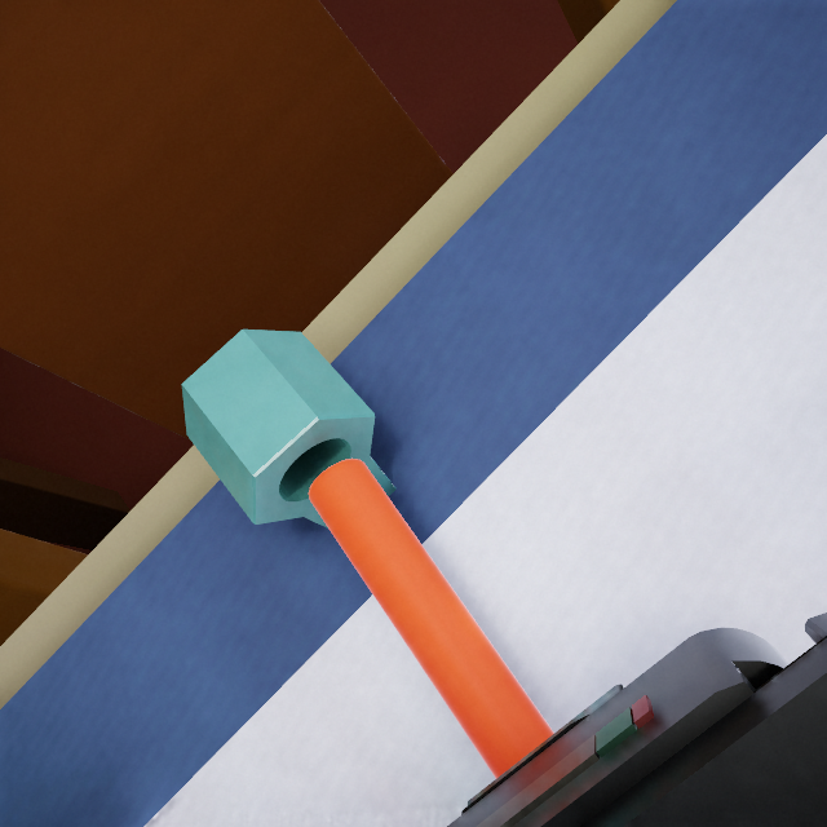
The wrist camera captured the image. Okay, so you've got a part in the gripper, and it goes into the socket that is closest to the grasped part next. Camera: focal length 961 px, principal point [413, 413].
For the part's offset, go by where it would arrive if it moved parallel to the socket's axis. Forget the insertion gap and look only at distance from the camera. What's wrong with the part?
Too close to the camera.
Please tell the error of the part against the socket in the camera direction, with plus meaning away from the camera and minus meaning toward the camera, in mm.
-3.6 mm
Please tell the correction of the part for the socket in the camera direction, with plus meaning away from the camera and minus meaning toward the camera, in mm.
+3.6 mm
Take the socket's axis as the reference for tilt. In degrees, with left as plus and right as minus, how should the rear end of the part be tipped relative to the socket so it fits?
-5°
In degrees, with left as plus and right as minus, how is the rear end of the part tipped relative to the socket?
+5°
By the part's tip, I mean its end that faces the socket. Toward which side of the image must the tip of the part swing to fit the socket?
Left
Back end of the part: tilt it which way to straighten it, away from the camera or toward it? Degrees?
Toward the camera, 3°
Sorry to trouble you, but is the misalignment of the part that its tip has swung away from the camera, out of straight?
No
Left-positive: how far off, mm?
-1.9 mm
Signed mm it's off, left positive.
-1.9 mm
